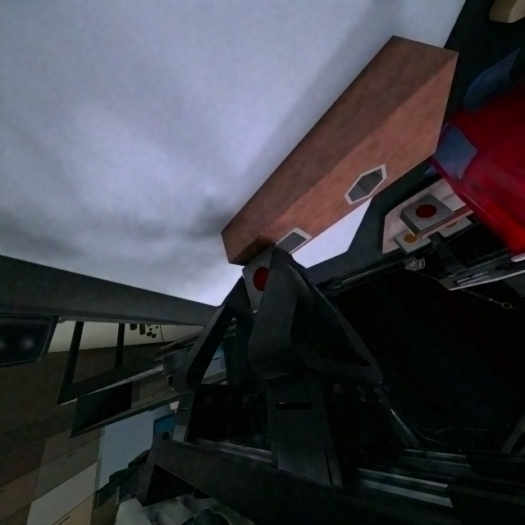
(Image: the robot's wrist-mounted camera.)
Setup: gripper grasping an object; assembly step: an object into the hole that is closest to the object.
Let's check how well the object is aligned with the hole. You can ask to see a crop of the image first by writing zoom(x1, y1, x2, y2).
zoom(170, 180, 340, 350)
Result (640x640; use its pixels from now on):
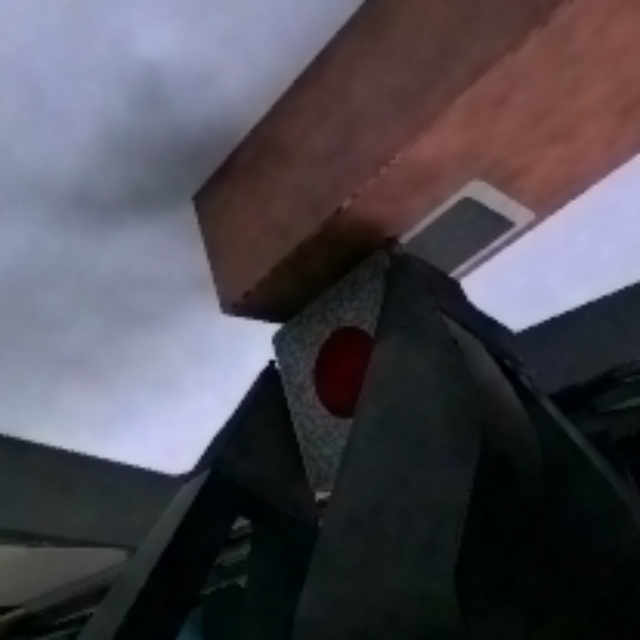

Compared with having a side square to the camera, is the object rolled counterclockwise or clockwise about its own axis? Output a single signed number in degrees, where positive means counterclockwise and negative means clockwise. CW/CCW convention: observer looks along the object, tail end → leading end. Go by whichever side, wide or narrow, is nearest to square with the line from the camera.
33

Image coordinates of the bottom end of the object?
[351, 299]

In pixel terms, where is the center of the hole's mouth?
[425, 262]

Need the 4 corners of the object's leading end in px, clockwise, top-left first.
[267, 335], [381, 243], [436, 262], [327, 342]

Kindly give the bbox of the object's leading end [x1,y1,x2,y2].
[267, 243, 436, 342]

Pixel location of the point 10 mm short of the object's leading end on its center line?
[366, 337]

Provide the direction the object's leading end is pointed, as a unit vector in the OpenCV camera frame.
[-0.33, -0.84, 0.42]

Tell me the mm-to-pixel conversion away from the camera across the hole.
2.1

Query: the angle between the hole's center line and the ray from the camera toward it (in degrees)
62°

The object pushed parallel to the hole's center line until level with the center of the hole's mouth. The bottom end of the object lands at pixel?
[348, 291]

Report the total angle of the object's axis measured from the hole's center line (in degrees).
2°

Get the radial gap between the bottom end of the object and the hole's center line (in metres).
0.019 m
